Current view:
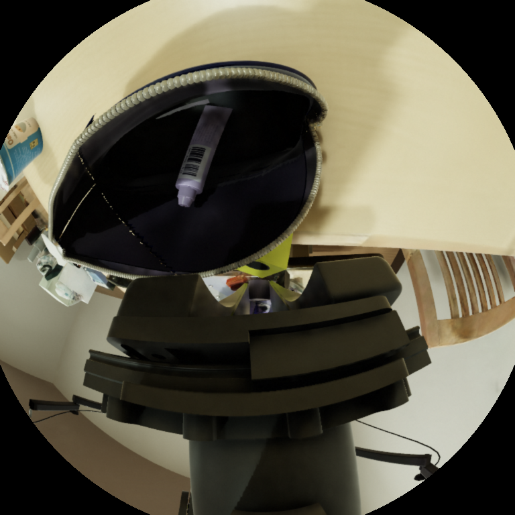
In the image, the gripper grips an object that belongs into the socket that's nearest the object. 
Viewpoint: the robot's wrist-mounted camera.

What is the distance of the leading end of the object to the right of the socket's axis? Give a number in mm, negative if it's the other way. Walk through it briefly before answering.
Leading end at (259, 281), socket at (256, 265)
Gap along the axis ≈ 11.7 mm
Pushed straight in, it lands at (262, 268)
Its miss has a component of 6.4 px to the right
Scale that way ≈ 1.21 px/mm
Offset = 6.4 / 1.21 = 5.3 mm
So: 5.3

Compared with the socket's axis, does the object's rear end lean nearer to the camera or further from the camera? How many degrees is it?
0 degrees

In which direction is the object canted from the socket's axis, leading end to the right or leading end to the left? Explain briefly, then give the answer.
Leading end at (259, 281)
10 mm back along its center line: (259, 293)
If it were straight, that would be at (256, 293)
The difference has a component of 2.6 px to the right
At about 1.24 px/mm, that's 2.6 / 1.24 = 2.1 mm
Its rear end leans asin(2.1 / 10) = 12° that way, so its leading end points to the left
So: left

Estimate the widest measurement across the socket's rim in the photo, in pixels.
23 px

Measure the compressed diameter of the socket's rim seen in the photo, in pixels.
7 px

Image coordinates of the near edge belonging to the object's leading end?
(260, 279)

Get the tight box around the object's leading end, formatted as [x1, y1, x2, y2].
[248, 279, 270, 283]

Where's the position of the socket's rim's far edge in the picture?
(256, 268)

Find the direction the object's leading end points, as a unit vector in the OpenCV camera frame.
[0.02, -0.94, 0.33]

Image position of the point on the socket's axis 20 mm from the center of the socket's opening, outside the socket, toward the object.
(251, 289)

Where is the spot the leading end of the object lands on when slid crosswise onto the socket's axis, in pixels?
(253, 279)
